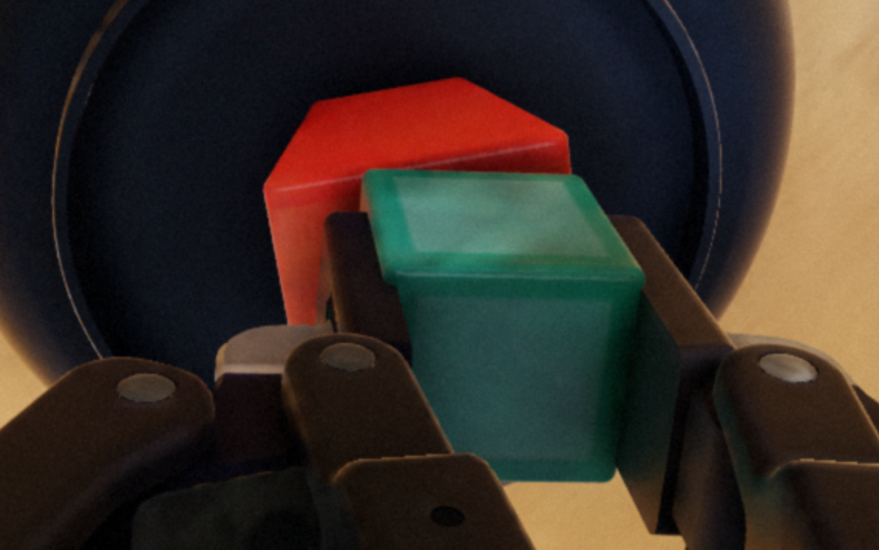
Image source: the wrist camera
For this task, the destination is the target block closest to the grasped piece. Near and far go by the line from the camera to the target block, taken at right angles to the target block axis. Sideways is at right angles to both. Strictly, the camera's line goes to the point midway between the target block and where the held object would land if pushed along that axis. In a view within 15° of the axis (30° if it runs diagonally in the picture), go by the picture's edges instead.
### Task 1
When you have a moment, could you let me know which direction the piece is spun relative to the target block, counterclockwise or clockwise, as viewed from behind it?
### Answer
Clockwise
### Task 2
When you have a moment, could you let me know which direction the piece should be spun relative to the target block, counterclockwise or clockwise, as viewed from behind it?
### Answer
Counterclockwise
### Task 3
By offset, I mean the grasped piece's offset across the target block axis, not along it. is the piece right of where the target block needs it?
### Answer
yes
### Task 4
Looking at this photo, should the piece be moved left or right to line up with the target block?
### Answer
It should be moved left.
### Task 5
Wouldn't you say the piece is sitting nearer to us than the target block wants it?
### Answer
Yes
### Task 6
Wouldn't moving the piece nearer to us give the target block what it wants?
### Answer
No
